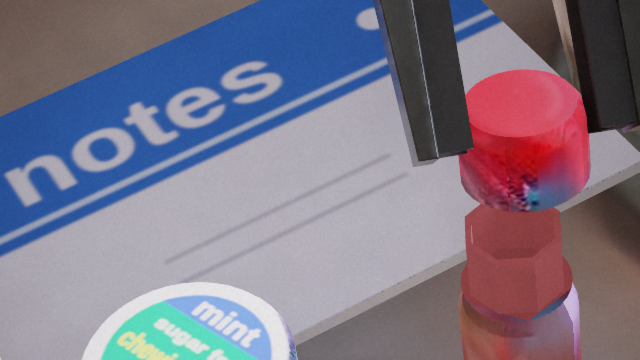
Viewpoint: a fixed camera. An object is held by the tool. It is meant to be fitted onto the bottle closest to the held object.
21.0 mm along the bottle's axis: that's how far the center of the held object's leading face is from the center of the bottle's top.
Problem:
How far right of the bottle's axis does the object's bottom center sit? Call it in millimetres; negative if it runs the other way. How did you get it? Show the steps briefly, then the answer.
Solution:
Bottom at (525, 172), bottle at (512, 227)
Gap along the axis ≈ 21.0 mm
Pushed straight on, it lands at (529, 237)
Its miss has a component of 16.1 px right
Scale that way ≈ 4.35 px/mm
Offset = 16.1 / 4.35 = 3.7 mm
Answer: 3.7

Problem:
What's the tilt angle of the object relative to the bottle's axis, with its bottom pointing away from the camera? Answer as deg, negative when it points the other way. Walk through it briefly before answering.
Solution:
If it were straight, the object would be seen about 45° from end-on
It's seen about 52° from end-on
Its rear end leans 52 - 45 = 7° away from the camera, so its bottom points toward the camera
Answer: -7

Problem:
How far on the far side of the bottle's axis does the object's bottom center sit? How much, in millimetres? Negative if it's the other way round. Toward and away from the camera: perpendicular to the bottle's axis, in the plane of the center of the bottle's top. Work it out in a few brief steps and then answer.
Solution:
Bottom at (525, 172), bottle at (512, 227)
Gap along the axis ≈ 21.0 mm
Pushed straight on, it lands at (529, 237)
Its miss has a component of 10.6 px toward the camera
Scale that way ≈ 3.15 px/mm
Offset = 10.6 / 3.15 = 3.4 mm
Answer: -3.4

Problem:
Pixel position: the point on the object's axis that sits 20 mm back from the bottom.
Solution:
(519, 100)

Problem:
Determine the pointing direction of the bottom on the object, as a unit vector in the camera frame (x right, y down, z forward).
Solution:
[0.12, 0.78, 0.61]
